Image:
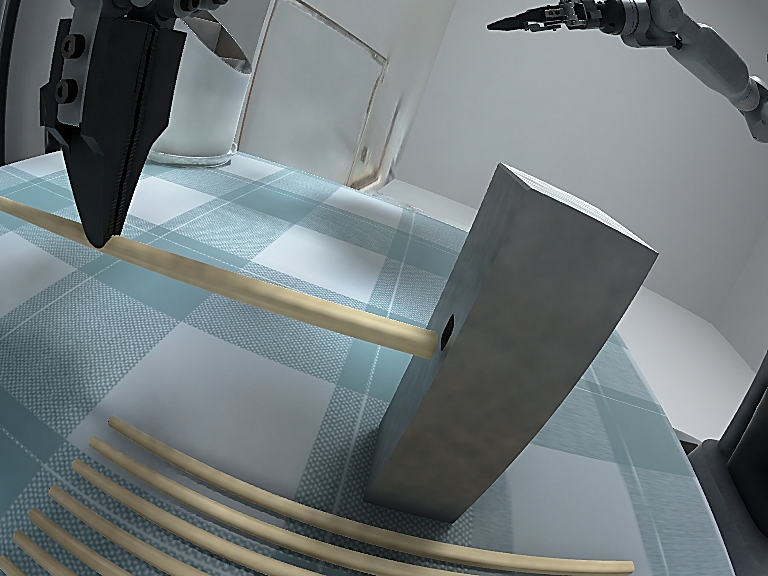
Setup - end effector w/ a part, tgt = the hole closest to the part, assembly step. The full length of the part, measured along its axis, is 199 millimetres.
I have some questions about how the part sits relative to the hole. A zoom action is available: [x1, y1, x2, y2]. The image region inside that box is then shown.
[260, 220, 470, 430]
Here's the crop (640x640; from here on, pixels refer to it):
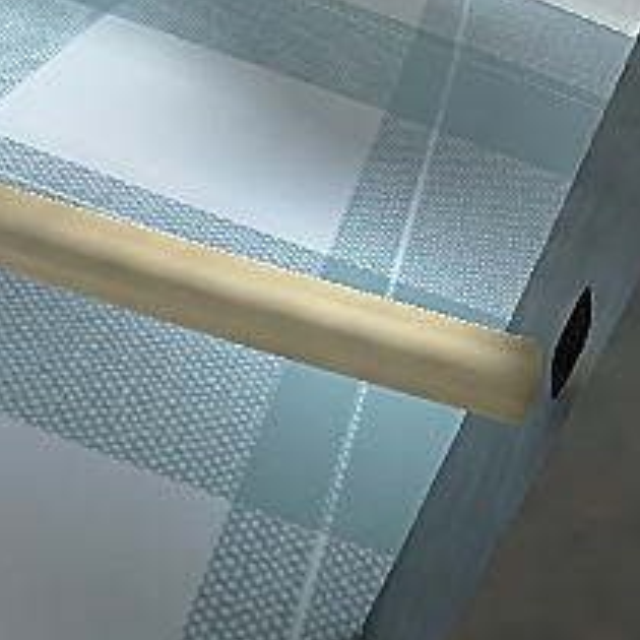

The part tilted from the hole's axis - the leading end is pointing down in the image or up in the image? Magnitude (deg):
Up, 3.4°

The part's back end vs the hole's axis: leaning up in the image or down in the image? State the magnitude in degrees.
Down, 3.4°

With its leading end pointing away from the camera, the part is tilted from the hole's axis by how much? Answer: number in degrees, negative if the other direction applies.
-0.8

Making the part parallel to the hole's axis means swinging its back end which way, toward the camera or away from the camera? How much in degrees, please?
Toward, 0.8°
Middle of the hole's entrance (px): [570, 343]
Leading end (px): [531, 384]
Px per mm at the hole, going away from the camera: 2.8
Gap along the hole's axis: 1.8 mm
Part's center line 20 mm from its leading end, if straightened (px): [285, 297]
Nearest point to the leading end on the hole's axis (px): [548, 335]
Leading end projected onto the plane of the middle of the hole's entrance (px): [553, 391]
